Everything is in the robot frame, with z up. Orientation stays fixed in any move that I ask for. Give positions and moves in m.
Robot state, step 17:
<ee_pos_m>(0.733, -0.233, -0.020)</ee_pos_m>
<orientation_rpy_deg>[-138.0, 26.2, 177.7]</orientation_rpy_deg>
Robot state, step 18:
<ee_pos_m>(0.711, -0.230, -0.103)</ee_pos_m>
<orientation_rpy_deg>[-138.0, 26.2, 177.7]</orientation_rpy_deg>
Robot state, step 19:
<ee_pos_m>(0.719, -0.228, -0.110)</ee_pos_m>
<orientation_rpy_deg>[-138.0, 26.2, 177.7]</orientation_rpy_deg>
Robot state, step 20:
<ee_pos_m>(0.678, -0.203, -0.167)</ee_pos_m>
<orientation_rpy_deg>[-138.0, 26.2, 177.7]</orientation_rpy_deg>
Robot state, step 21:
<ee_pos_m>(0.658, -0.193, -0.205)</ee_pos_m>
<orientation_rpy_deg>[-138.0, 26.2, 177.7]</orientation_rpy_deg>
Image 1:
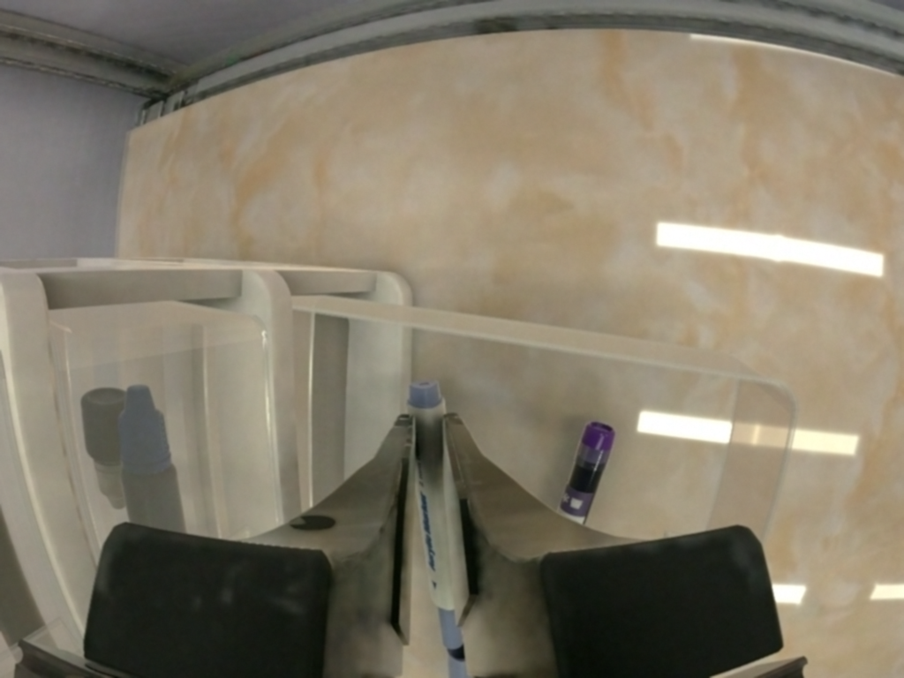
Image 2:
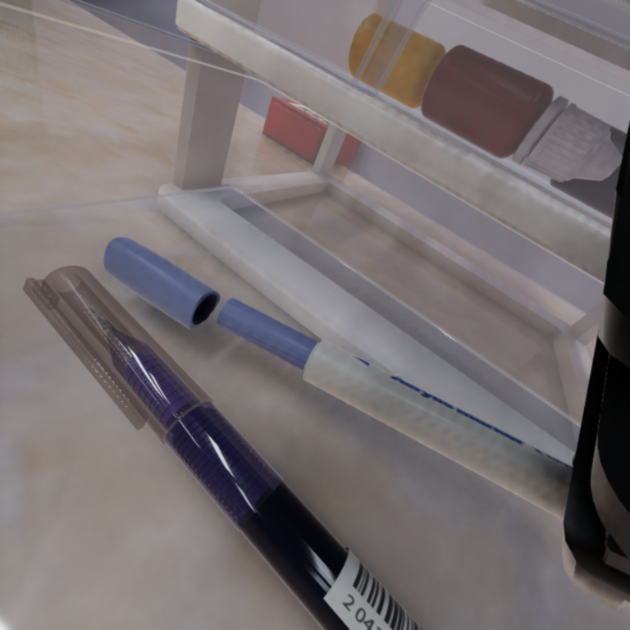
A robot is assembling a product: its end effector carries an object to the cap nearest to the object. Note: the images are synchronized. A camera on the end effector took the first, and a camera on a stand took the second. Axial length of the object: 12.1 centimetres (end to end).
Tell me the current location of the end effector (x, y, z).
(0.658, -0.193, -0.205)
